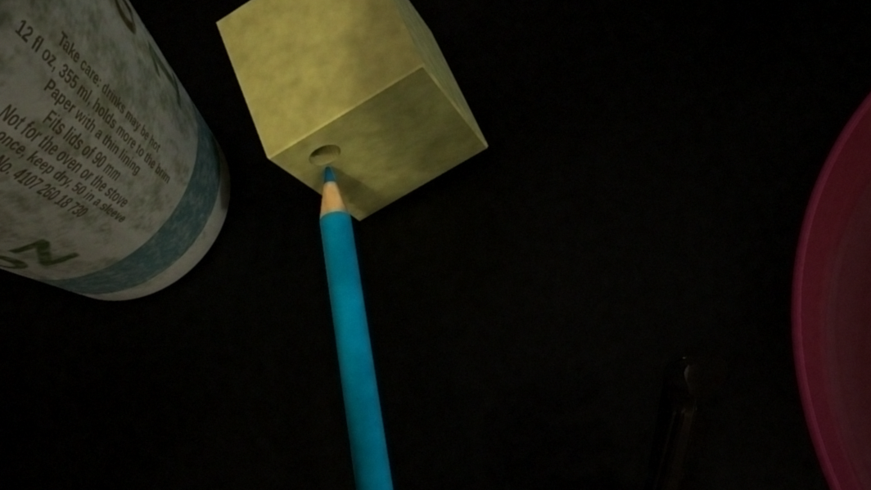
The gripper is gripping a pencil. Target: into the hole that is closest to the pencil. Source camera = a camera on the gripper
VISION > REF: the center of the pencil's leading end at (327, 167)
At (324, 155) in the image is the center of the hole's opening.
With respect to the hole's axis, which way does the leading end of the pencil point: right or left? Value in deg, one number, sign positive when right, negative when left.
11
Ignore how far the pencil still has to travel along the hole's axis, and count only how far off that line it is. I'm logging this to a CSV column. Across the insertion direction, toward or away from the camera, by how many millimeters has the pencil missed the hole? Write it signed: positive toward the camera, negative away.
-4
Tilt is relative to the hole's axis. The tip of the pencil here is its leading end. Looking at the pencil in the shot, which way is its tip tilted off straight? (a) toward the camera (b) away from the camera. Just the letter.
b
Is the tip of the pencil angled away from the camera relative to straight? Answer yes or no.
yes
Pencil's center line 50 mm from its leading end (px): (356, 363)
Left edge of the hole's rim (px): (309, 161)
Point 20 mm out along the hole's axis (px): (354, 226)
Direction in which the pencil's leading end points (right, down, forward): [-0.18, -0.88, 0.45]
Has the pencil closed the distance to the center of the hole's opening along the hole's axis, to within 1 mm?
Yes
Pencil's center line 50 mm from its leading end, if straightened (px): (404, 355)
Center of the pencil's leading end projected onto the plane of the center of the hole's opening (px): (326, 164)
